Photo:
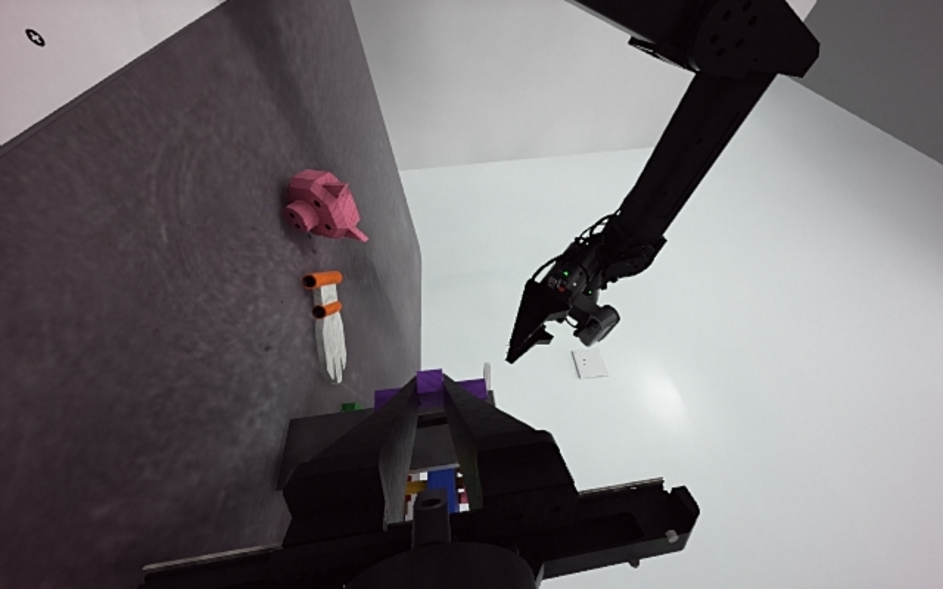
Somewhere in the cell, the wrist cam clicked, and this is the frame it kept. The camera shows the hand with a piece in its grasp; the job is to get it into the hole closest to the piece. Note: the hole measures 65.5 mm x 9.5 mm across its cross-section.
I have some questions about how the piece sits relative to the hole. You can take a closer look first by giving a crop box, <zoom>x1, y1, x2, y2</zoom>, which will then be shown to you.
<zoom>330, 310, 510, 490</zoom>
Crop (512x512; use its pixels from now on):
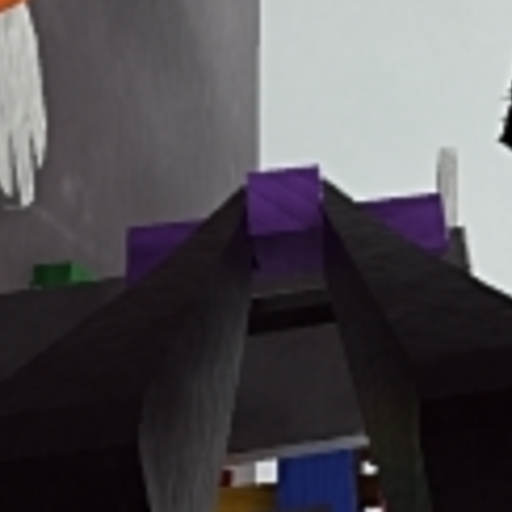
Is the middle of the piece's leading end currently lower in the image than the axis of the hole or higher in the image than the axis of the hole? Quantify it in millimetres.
4.5 mm higher
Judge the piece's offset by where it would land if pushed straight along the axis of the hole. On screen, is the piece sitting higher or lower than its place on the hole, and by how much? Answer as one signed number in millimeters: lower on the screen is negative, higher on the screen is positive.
+4.5 mm
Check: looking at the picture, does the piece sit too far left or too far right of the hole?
Too far right
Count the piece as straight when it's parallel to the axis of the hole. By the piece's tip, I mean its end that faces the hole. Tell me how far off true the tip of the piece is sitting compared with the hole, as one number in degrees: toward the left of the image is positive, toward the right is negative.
7°
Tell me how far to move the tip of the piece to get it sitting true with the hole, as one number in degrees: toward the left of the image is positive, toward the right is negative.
-7°
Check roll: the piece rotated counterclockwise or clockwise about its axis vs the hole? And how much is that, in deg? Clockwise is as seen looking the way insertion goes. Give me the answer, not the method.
0°
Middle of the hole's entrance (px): (276, 312)
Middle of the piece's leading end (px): (297, 288)
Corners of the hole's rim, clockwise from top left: (157, 311), (393, 277), (398, 313), (156, 349)
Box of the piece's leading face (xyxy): [183, 268, 408, 310]
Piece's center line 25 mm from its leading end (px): (294, 267)
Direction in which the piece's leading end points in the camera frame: [-0.08, 0.54, 0.83]
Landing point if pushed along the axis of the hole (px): (301, 295)
